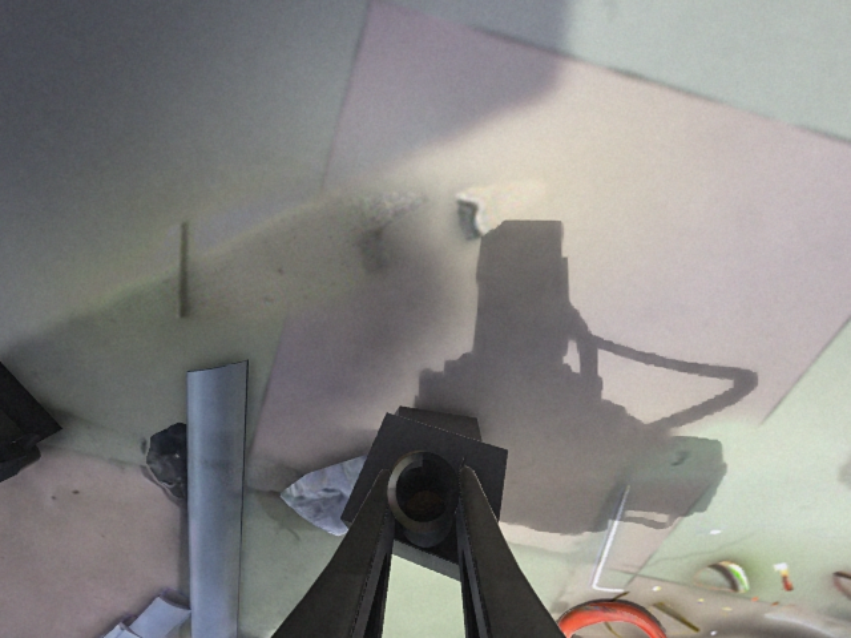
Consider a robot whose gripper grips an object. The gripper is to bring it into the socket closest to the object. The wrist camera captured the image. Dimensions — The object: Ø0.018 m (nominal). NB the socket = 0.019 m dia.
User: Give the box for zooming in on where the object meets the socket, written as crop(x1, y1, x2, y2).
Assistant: crop(280, 368, 550, 638)
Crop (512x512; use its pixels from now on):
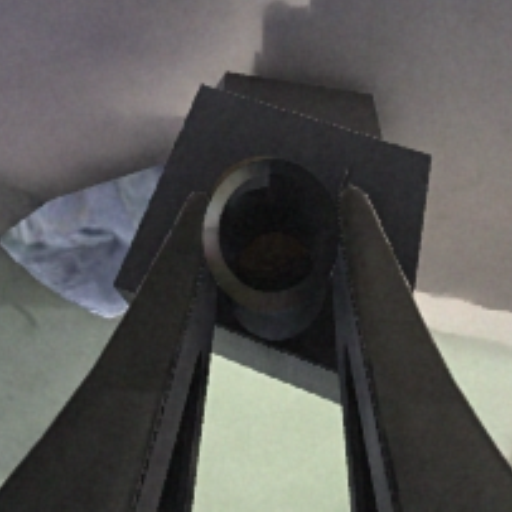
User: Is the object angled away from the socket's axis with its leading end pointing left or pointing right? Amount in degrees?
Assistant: right, 2°
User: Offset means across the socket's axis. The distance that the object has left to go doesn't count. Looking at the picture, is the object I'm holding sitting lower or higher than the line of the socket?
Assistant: lower
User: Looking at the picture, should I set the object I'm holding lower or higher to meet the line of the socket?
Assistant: higher
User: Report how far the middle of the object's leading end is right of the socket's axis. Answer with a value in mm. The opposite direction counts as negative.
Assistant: 2.8
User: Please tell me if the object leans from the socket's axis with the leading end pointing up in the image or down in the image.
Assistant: up
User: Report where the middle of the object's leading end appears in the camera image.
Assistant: (275, 277)
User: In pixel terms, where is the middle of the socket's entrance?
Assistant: (261, 213)
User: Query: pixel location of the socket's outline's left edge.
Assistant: (211, 213)
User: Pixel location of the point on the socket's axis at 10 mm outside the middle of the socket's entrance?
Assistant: (261, 195)
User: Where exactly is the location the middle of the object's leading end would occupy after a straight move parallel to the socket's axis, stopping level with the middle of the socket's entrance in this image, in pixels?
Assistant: (275, 279)
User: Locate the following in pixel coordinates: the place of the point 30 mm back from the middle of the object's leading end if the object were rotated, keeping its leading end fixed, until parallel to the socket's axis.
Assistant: (279, 225)
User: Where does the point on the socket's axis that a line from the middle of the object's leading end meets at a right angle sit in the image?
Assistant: (261, 210)
